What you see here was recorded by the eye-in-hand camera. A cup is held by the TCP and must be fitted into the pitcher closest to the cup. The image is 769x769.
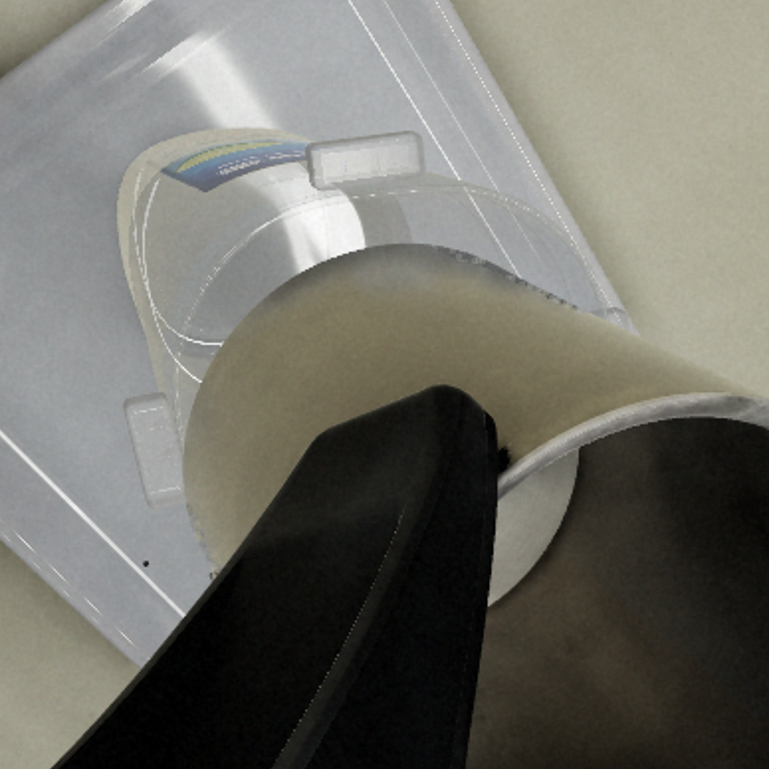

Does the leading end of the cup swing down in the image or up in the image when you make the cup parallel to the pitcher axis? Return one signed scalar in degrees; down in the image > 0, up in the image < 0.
1

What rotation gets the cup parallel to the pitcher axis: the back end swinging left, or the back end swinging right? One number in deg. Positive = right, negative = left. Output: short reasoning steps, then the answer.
Leading end at [397, 456]
50 mm back along its center line: [531, 584]
If it were straight, that would be at [509, 581]
The difference has a component of 22.4 px right
At about 7.22 px/mm, that's 22.4 / 7.22 = 3.1 mm
Its back end leans asin(3.1 / 50) = 4° that way, so its leading end points left
=> -4

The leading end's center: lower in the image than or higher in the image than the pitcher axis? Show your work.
Leading end at [397, 456], pitcher at [414, 417]
Gap along the axis ≈ 6.4 mm
Pushed straight in, it lands at [386, 444]
Its miss has a component of 23.3 px down in the image
Scale that way ≈ 5.59 px/mm
Offset = 23.3 / 5.59 = 4.2 mm
=> Lower

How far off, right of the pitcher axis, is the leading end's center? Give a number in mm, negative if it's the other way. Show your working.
Leading end at [397, 456], pitcher at [414, 417]
Gap along the axis ≈ 6.4 mm
Pushed straight in, it lands at [386, 444]
Its miss has a component of 29.7 px left
Scale that way ≈ 5.71 px/mm
Offset = 29.7 / 5.71 = 5.2 mm
=> -5.2

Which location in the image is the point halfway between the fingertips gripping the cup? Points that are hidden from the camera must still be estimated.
[624, 614]

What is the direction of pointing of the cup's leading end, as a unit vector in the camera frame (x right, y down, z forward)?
[-0.44, -0.40, 0.80]

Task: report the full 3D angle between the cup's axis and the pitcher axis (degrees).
4
